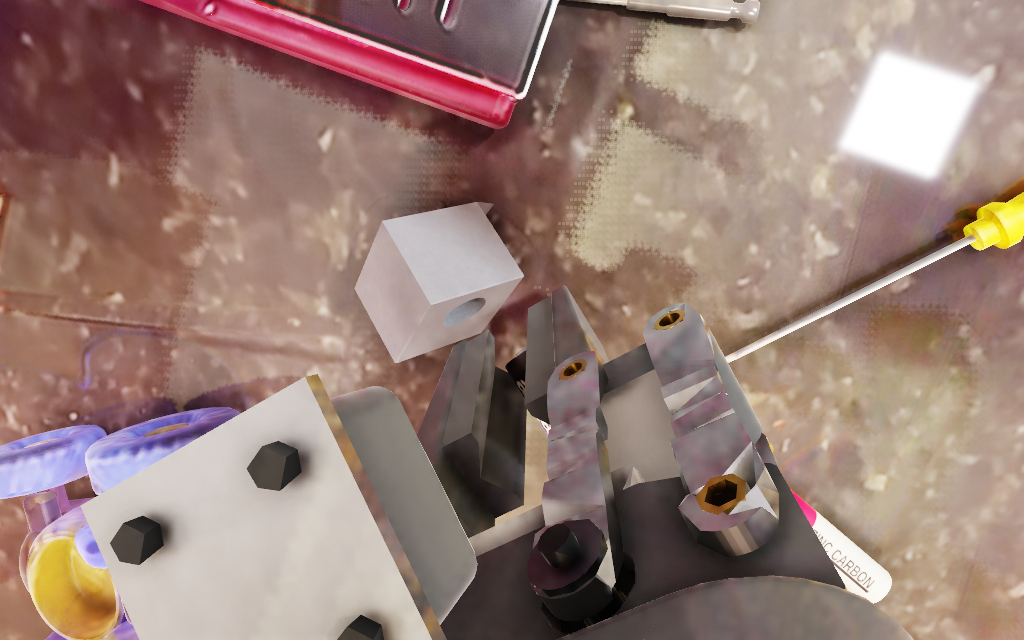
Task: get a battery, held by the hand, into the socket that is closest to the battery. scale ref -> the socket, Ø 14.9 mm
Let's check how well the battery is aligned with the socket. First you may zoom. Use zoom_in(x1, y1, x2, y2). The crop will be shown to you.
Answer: zoom_in(410, 240, 590, 420)
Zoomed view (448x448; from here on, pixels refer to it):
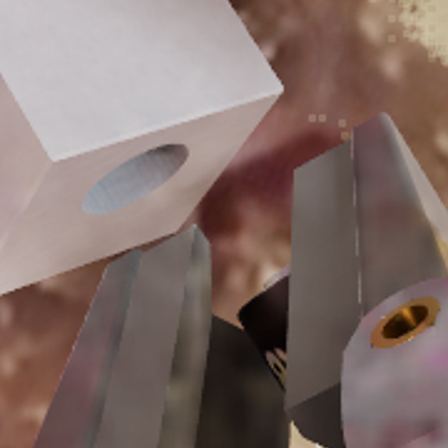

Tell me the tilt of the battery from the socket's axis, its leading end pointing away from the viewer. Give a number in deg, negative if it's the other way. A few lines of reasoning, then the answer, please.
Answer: Leading end at (280, 272)
10 mm back along its center line: (326, 345)
If it were straight, that would be at (324, 345)
The difference has a component of 2.1 px away from the viewer
At about 1.59 px/mm, that's 2.1 / 1.59 = 1.3 mm
Its tail end leans asin(1.3 / 10) = 7° that way, so its leading end points toward the viewer
=> -7

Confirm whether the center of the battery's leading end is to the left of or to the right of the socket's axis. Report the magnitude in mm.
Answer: Right, 8.9 mm

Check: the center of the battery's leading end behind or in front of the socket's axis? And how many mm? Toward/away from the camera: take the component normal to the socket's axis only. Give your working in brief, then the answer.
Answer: Leading end at (280, 272), socket at (135, 179)
Gap along the axis ≈ 20.6 mm
Pushed straight in, it lands at (191, 128)
Its miss has a component of 14.2 px toward the viewer
Scale that way ≈ 2.72 px/mm
Offset = 14.2 / 2.72 = 5.2 mm
=> In front, 5.2 mm

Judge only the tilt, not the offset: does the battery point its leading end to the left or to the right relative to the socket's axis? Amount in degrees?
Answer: Left, 1°
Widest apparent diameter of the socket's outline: 122 px
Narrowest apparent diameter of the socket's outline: 39 px
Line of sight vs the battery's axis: 84°
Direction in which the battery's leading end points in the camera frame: [-0.53, -0.83, 0.15]
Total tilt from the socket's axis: 8°
